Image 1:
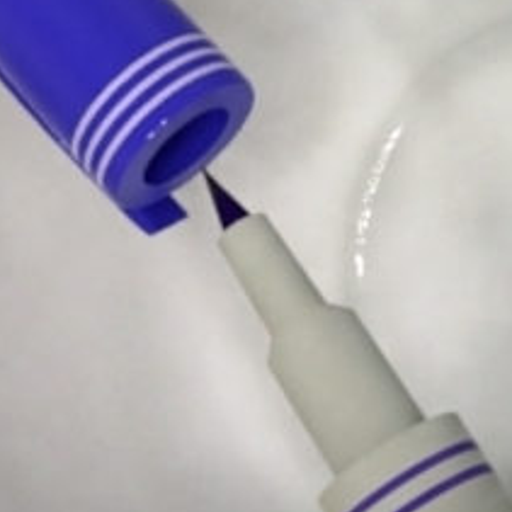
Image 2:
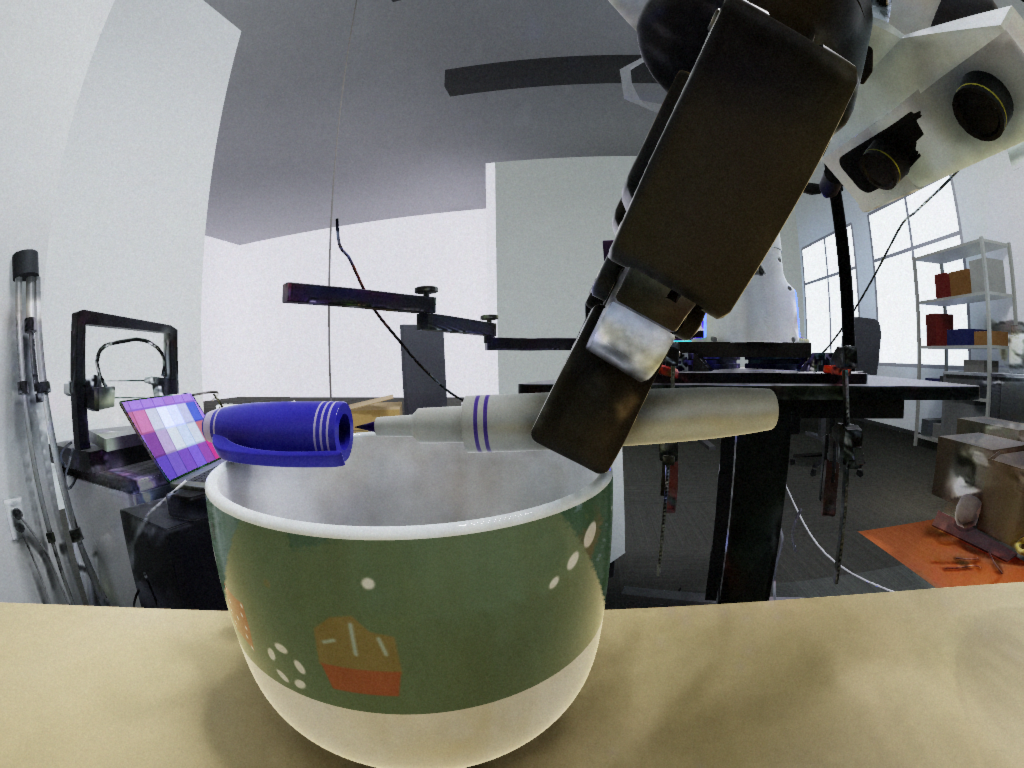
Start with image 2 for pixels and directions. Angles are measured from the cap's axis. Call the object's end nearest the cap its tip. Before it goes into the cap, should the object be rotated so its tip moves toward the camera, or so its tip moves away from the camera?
It should be rotated so its tip moves toward the camera.
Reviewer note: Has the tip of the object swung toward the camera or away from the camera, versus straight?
The tip has swung 8° away from the camera.
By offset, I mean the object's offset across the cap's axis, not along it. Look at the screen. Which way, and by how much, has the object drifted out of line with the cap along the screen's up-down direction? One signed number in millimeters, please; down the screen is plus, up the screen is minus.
-2 mm
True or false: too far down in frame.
False
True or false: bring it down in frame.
True
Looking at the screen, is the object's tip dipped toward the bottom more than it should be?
Yes
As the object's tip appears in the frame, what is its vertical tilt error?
Tip tilted down
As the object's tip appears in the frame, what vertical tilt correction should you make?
Tip tilted up
